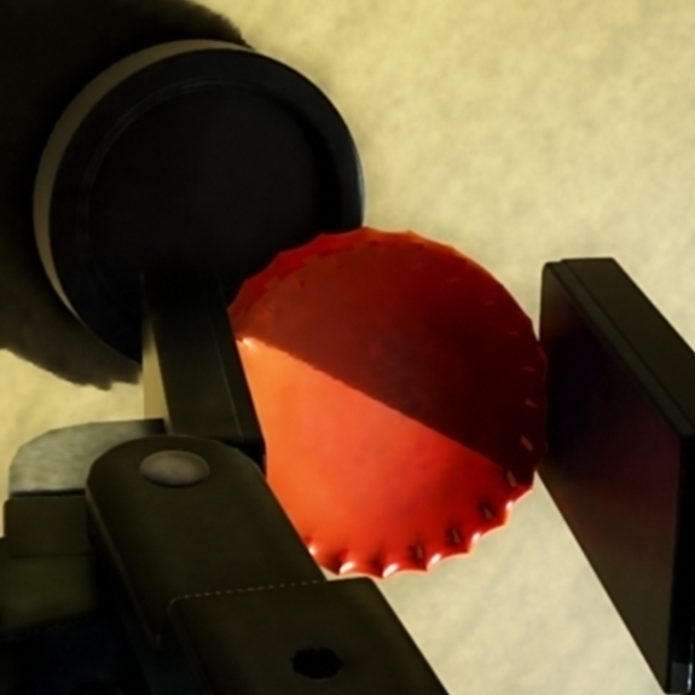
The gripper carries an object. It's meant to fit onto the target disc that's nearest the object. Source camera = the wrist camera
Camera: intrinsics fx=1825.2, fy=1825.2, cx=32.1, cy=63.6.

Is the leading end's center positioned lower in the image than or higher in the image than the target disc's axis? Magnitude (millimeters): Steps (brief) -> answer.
Leading end at (366, 391), target disc at (211, 214)
Gap along the axis ≈ 8.5 mm
Pushed straight on, it lands at (330, 363)
Its miss has a component of 157.7 px toward the bottom of the picture
Scale that way ≈ 9.99 px/mm
Offset = 157.7 / 9.99 = 15.8 mm
=> 15.8 mm lower
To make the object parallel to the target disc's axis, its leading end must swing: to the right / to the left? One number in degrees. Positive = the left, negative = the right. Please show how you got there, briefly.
Leading end at (366, 391)
10 mm back along its center line: (389, 426)
If it were straight, that would be at (414, 428)
The difference has a component of 24.1 px to the left
At about 10.42 px/mm, that's 24.1 / 10.42 = 2.3 mm
Its tail end leans asin(2.3 / 10) = 13° that way, so its leading end points to the right
=> 13
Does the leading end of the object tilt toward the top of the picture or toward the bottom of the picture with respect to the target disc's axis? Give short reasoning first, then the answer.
Leading end at (366, 391)
10 mm back along its center line: (389, 426)
If it were straight, that would be at (414, 428)
The difference has a component of 3.1 px toward the top of the picture
At about 10.78 px/mm, that's 3.1 / 10.78 = 0.3 mm
Its tail end leans asin(0.3 / 10) = 2° that way, so its leading end points toward the bottom of the picture
=> down
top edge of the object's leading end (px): (370, 224)
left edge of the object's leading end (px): (196, 393)
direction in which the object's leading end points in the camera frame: [-0.02, -0.13, 0.99]
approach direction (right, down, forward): [-0.25, -0.15, 0.96]
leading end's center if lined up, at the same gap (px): (243, 236)
